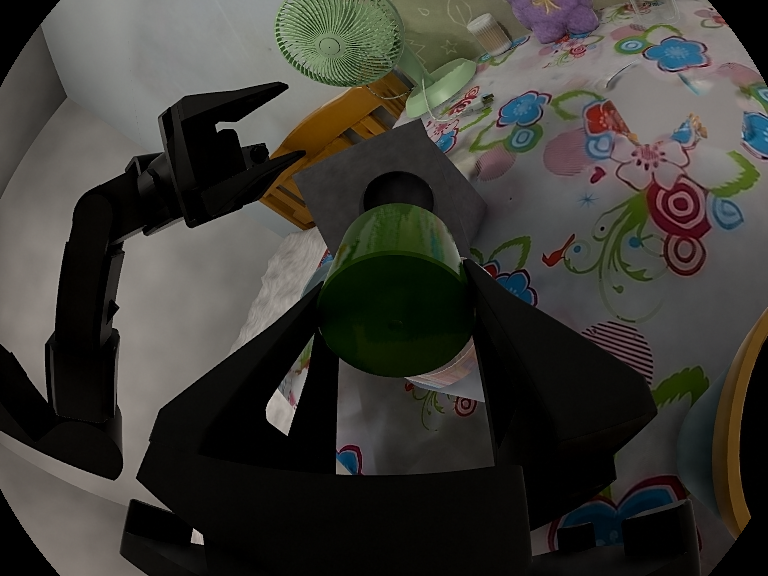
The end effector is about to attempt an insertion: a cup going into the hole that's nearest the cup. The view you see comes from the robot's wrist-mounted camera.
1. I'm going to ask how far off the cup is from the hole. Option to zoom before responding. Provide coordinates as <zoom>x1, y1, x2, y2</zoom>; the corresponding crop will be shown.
<zoom>280, 130, 520, 370</zoom>
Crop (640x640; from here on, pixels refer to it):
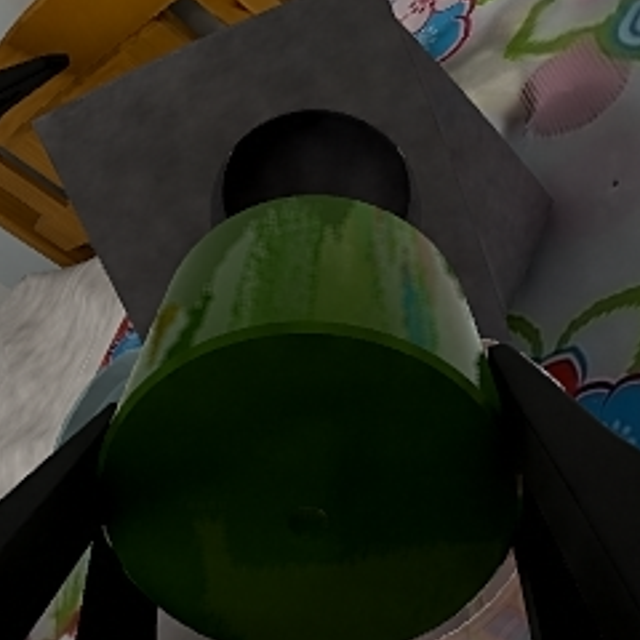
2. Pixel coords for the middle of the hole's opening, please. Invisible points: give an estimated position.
(315, 215)
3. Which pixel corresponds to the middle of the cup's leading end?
(315, 346)
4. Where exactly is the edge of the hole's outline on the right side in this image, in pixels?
(421, 218)
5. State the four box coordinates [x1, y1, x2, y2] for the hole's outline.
[210, 110, 421, 314]
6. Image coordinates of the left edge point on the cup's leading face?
(160, 343)
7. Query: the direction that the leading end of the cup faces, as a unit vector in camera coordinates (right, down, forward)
[0.06, -0.54, 0.84]
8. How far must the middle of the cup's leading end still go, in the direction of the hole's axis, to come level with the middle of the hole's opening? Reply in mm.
Hard to tell from nearly end-on: about 55 to 76 mm. A look from the side would help.
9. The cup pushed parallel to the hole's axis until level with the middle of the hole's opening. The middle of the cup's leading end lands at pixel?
(316, 241)
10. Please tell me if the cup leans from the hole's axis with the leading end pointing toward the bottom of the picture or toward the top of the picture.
Up
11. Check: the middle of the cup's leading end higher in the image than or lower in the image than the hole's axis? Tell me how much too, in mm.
Lower, 7 mm
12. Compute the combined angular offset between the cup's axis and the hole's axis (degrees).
5°
